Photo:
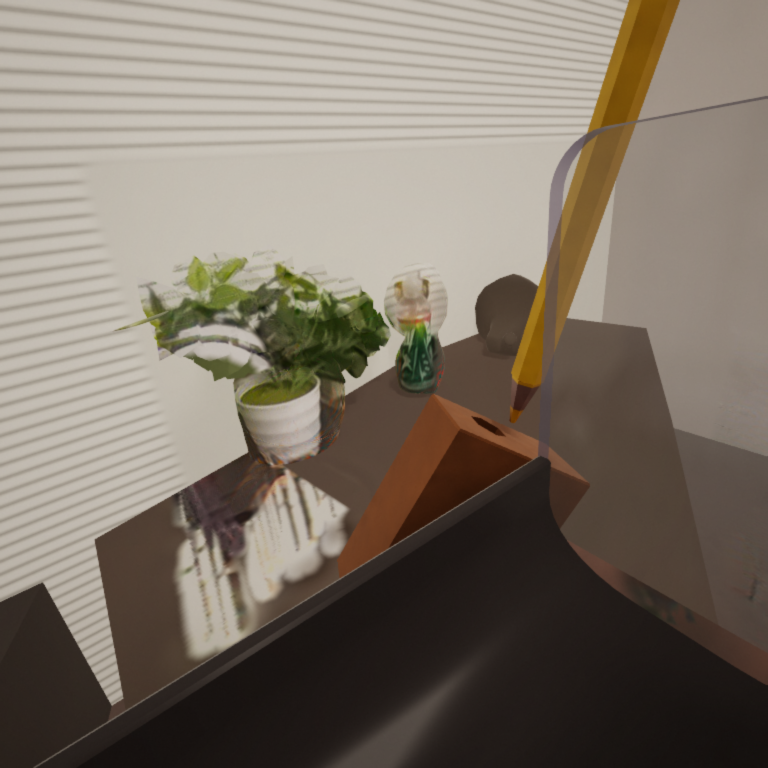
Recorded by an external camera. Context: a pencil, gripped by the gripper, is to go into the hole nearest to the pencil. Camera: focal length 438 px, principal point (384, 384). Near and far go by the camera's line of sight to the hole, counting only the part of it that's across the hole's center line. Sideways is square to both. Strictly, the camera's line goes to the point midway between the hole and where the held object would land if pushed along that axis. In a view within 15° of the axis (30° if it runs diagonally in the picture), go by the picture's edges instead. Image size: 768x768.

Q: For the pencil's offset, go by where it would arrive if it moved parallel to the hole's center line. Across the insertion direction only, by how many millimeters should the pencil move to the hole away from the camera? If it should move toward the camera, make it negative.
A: -4 mm
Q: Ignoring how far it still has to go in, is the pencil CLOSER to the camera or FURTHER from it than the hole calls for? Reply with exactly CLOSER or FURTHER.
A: FURTHER
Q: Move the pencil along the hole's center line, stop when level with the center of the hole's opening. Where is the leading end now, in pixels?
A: (505, 432)
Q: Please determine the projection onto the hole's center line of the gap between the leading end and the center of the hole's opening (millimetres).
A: 3
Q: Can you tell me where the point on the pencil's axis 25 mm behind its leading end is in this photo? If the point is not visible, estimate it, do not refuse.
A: (545, 324)
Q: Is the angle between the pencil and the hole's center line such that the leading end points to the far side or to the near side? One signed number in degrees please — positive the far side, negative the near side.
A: 18
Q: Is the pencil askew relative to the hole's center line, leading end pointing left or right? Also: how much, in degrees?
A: 12 deg right
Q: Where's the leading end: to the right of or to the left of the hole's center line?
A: Right
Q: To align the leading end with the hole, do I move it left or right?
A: Left
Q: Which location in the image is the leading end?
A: (512, 421)
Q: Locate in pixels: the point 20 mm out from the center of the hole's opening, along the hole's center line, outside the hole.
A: (533, 352)
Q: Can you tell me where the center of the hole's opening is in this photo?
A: (488, 426)
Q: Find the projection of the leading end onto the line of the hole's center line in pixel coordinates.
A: (495, 415)
